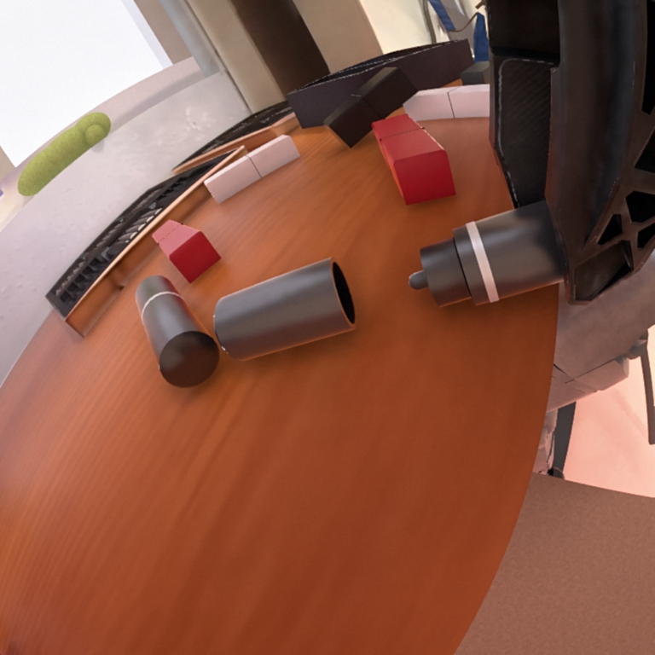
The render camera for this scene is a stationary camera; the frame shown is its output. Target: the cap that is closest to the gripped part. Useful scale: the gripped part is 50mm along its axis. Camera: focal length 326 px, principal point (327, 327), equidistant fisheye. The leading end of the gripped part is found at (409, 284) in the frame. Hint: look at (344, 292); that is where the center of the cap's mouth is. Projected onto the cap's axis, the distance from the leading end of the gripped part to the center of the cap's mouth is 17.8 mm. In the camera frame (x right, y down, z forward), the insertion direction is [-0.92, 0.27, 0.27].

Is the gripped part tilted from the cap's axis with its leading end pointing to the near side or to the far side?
Far side
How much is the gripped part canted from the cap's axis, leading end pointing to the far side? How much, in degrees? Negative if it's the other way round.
14
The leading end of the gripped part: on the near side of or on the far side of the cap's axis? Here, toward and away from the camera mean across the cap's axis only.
Far side
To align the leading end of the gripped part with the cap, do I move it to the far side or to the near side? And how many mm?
2.3 mm to the near side
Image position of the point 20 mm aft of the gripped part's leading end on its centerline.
(478, 263)
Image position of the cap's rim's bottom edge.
(353, 324)
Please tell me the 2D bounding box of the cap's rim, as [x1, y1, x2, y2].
[331, 261, 355, 324]
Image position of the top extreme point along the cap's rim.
(334, 261)
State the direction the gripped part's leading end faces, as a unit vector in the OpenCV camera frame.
[-0.83, 0.24, 0.50]
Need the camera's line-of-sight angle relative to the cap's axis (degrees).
79
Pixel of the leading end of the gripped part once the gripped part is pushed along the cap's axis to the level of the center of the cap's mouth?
(348, 302)
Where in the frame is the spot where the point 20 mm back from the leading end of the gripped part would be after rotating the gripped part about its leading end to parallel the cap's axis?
(476, 264)
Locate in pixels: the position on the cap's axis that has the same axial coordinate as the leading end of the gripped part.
(405, 273)
